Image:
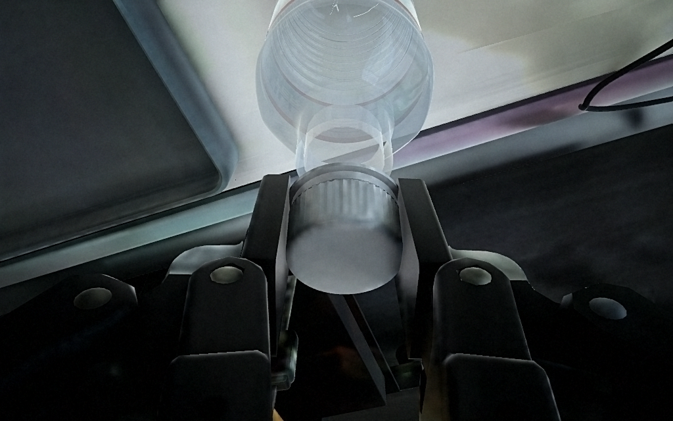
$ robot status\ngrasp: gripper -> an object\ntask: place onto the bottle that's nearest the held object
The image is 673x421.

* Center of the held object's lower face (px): [344, 205]
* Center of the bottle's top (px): [344, 162]
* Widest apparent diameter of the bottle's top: 81 px
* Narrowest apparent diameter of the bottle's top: 68 px
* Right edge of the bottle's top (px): [384, 162]
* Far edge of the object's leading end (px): [344, 244]
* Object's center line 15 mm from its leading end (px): [344, 255]
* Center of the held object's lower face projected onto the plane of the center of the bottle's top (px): [344, 147]
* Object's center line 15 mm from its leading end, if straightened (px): [344, 249]
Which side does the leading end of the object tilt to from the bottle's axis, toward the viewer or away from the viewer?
Toward
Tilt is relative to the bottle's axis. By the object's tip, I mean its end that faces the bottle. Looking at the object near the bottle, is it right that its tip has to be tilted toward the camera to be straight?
No
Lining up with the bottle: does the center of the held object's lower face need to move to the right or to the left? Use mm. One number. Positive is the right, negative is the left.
-0.2
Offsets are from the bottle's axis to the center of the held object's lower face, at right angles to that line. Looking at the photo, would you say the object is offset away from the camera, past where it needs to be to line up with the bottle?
No
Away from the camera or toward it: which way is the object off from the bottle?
toward
